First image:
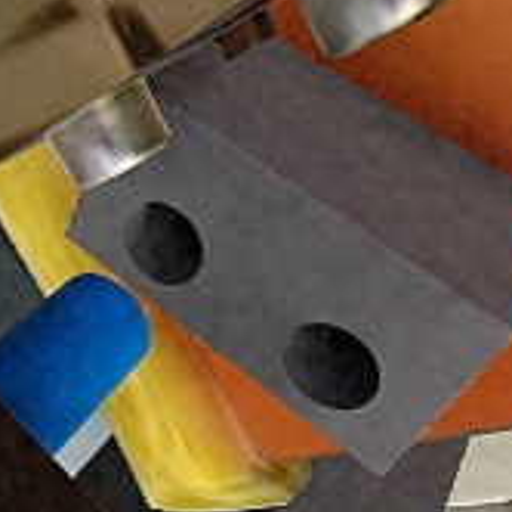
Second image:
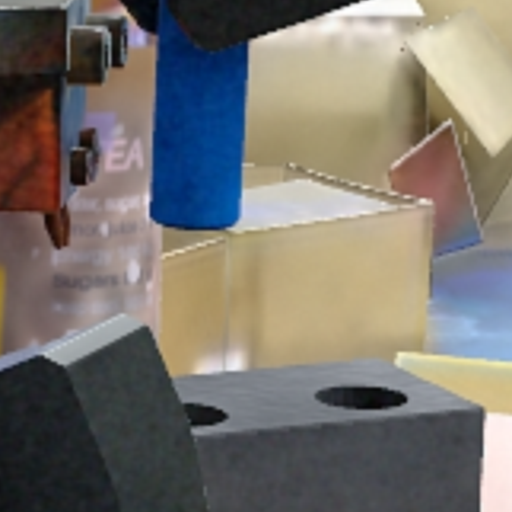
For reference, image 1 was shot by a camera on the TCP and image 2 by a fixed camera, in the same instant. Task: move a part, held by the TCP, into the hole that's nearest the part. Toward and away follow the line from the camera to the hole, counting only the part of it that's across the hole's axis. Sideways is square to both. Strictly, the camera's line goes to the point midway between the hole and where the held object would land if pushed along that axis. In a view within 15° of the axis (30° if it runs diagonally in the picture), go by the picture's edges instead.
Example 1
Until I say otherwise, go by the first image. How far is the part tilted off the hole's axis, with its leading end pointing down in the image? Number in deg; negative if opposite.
-1

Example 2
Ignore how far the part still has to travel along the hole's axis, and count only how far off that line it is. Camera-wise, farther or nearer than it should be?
Nearer

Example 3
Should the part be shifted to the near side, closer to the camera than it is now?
No

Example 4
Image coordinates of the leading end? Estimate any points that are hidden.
(106, 318)

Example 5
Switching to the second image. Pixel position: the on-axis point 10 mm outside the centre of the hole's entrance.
(181, 352)

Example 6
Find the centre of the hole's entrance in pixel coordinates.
(179, 414)

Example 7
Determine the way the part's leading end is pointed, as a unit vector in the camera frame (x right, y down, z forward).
[-0.03, 0.96, 0.26]

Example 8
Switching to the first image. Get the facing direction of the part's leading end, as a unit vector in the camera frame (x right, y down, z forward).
[0.56, -0.37, 0.74]

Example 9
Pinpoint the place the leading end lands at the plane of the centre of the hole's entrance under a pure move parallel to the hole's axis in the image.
(203, 231)

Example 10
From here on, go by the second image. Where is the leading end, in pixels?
(194, 222)

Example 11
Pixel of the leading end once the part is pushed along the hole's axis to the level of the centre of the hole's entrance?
(189, 401)

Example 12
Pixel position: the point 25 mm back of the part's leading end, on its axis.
(202, 61)

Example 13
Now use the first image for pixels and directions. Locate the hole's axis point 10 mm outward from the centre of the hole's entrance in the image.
(130, 270)

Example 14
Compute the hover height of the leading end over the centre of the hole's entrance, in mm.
28.6 mm

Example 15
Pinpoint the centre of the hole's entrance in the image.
(161, 244)

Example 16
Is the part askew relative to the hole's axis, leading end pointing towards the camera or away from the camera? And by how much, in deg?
0 degrees

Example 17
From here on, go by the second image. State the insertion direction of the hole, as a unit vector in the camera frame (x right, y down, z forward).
[-0.01, 0.97, 0.26]
